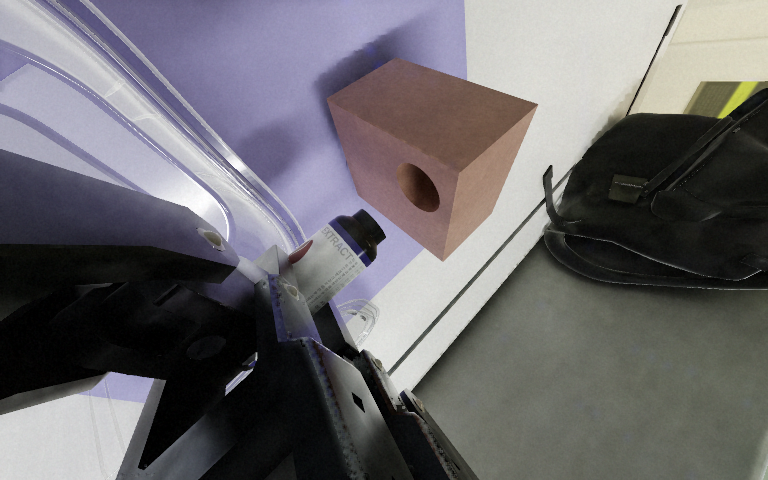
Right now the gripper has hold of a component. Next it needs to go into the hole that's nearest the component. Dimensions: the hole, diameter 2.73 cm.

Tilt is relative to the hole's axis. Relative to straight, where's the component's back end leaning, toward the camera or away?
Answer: It's leaning away from the camera.

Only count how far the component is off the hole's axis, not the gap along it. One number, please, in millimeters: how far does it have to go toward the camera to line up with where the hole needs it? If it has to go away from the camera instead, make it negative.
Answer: -5 mm

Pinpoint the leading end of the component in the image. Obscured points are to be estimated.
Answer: (373, 223)

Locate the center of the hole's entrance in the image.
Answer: (416, 188)

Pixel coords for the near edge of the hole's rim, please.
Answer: (429, 178)

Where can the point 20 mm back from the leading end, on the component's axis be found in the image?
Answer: (335, 255)

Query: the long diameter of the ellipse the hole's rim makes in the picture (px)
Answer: 58

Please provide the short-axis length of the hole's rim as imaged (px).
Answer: 30

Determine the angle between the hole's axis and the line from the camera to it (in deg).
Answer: 60

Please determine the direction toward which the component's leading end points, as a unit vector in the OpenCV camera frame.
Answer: [0.74, -0.65, 0.17]

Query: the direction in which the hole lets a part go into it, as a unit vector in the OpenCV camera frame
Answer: [0.72, -0.63, 0.28]

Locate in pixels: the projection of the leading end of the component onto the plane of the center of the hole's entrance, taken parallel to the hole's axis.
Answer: (420, 184)
